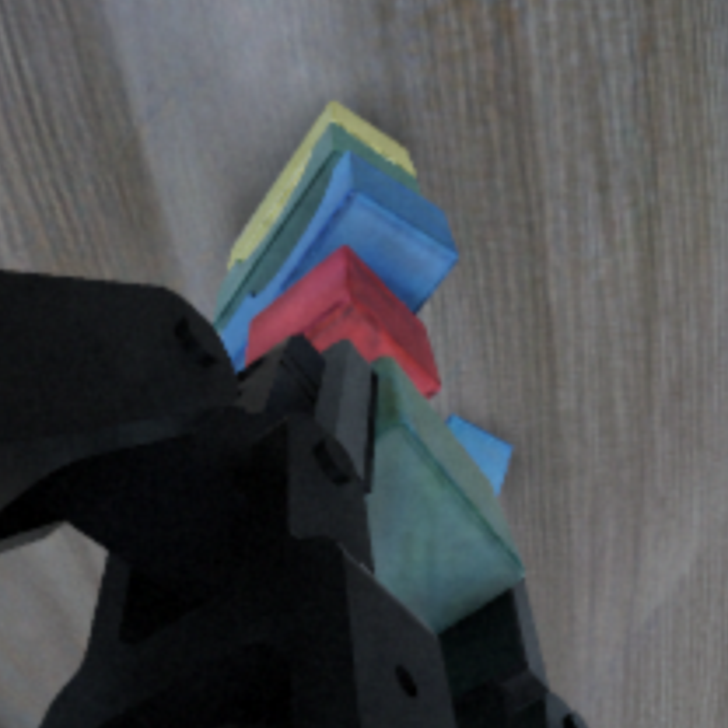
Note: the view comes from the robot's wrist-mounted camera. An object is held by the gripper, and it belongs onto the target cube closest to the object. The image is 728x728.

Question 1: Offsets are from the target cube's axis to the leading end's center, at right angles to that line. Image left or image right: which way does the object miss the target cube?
Image right

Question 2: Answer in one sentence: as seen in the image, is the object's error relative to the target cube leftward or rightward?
Its error is rightward.

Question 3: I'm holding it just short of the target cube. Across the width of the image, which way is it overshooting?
To the right.

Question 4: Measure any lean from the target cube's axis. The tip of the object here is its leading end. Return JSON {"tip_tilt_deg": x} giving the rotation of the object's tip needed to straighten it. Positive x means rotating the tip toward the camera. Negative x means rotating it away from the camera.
{"tip_tilt_deg": 11}

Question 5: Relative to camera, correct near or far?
Far

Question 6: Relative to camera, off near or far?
Near

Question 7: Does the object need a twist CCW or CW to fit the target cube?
It needs a 5° twist CCW.

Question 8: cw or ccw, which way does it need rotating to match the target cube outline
ccw
